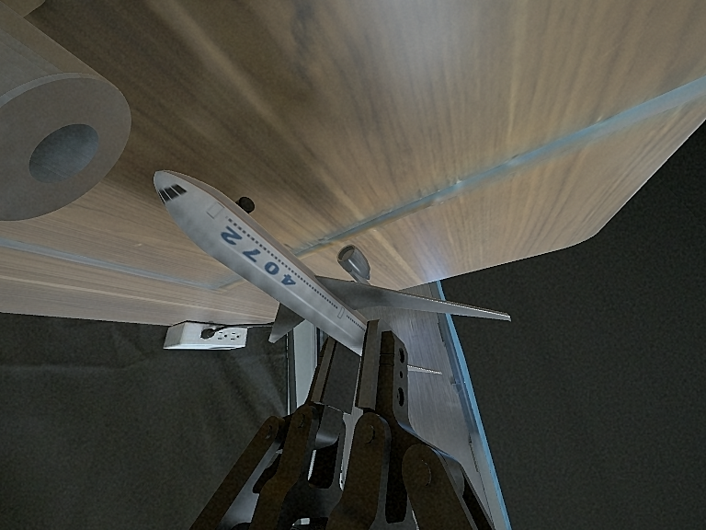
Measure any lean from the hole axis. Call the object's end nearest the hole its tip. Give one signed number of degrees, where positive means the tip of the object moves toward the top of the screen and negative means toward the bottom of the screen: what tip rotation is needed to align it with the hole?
-9
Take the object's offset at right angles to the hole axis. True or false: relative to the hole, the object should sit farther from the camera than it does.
True
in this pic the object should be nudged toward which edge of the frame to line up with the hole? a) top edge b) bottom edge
b
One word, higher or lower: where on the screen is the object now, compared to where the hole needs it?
higher
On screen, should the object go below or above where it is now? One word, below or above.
below
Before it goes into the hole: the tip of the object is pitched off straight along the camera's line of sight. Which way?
Toward the lens
